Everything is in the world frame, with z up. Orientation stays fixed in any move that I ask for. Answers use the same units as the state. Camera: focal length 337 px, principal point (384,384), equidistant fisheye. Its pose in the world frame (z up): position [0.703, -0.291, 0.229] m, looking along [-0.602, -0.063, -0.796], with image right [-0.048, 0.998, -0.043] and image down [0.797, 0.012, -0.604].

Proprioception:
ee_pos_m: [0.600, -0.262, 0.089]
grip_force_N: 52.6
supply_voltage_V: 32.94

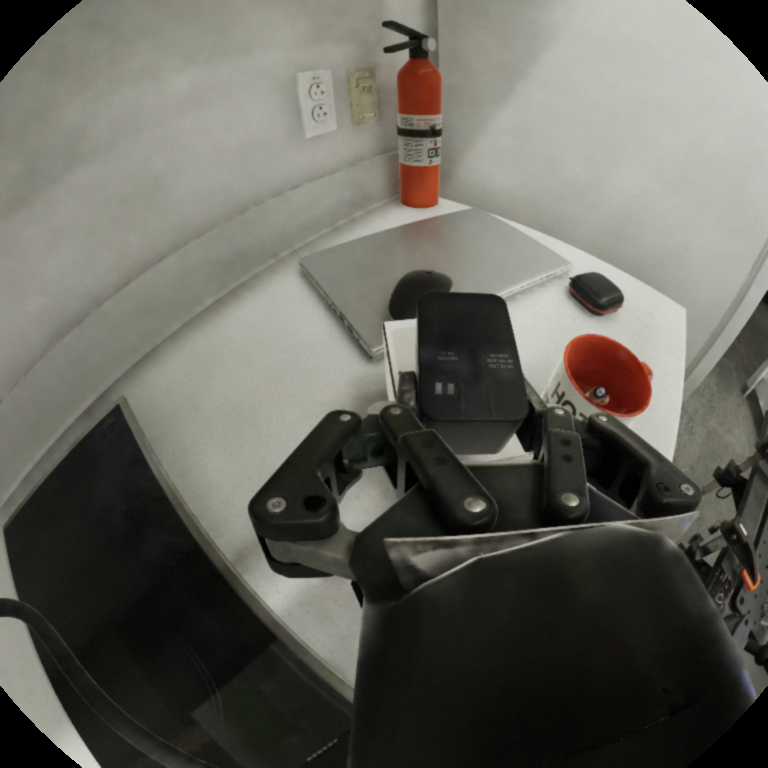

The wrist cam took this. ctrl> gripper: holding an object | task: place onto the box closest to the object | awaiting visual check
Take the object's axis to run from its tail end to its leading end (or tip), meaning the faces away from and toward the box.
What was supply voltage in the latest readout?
32.94 V

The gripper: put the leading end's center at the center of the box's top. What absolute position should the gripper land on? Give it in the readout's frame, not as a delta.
[0.566, -0.259, 0.057]
